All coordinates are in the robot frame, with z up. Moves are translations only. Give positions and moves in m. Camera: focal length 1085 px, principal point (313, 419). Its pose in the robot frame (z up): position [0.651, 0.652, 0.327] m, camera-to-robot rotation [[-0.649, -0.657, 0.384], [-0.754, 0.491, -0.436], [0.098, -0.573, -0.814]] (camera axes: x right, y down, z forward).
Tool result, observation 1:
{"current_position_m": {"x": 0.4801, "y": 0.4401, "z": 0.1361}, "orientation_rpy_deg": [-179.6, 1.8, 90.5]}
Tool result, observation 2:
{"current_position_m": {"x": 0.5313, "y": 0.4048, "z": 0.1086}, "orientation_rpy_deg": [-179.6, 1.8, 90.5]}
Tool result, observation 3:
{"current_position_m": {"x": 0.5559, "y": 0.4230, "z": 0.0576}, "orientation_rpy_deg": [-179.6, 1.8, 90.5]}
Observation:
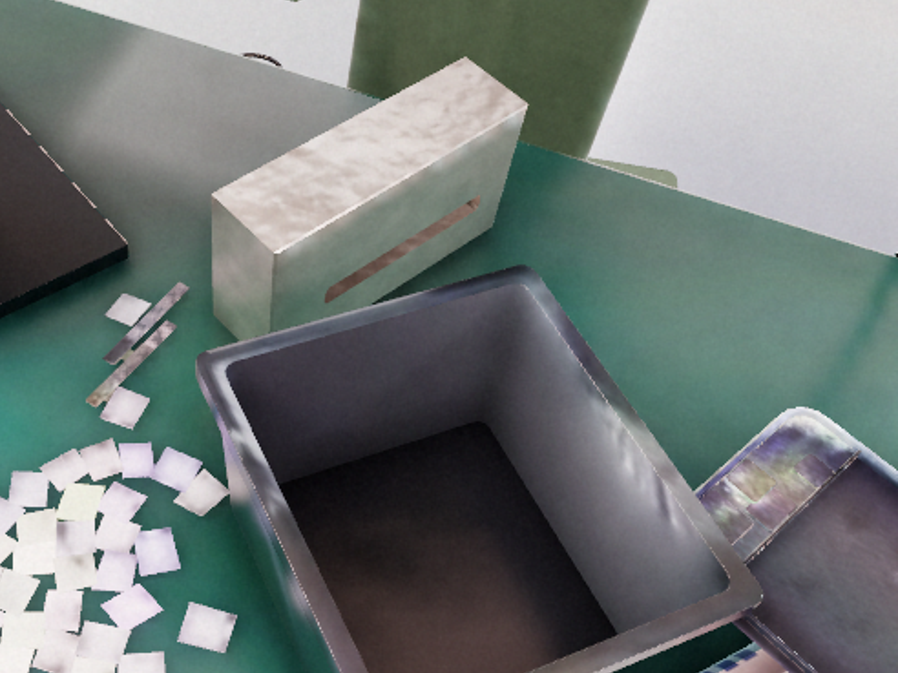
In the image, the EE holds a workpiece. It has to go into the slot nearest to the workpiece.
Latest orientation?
[-179.6, 1.8, 90.5]
